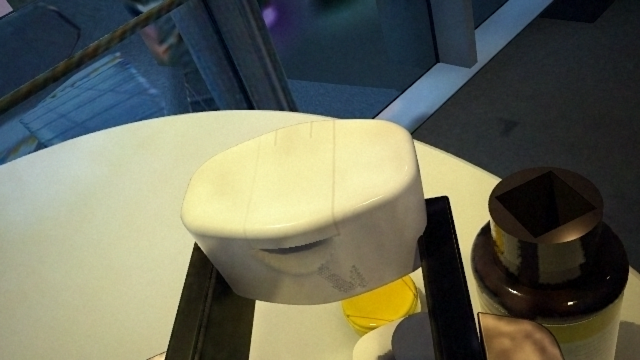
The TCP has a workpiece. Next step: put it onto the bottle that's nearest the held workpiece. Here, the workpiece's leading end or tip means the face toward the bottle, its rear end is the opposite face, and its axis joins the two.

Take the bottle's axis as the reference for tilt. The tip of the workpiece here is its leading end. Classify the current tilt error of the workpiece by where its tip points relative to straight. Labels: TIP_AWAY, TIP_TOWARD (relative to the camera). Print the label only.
TIP_AWAY
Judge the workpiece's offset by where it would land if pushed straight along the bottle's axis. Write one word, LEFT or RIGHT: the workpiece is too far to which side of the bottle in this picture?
LEFT
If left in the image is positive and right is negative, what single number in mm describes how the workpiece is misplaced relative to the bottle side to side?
+14 mm
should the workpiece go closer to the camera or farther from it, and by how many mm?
closer to the camera, 3 mm
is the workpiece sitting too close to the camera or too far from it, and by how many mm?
too far from the camera, 3 mm
